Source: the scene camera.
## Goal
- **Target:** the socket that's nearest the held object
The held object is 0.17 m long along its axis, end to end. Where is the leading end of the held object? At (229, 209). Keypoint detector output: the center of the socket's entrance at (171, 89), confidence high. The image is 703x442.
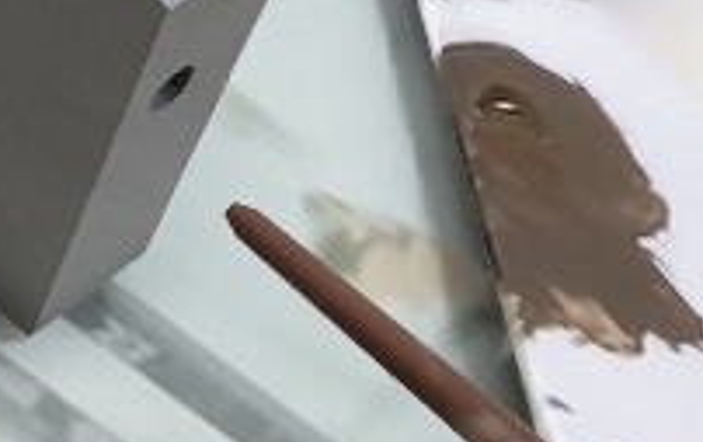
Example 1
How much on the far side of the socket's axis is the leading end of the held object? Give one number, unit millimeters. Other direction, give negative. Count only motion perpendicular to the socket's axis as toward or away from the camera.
-3.7
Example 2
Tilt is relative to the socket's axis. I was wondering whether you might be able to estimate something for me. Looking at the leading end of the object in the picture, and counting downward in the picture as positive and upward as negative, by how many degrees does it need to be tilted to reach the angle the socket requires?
-3°
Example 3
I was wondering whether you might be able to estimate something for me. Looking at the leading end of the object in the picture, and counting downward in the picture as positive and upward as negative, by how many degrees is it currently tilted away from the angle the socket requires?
+3°
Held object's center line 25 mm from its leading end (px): (443, 389)
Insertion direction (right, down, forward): [-0.72, -0.69, -0.06]
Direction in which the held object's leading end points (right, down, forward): [-0.76, -0.65, -0.02]
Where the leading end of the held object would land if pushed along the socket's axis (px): (131, 114)
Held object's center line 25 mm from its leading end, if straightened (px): (432, 402)
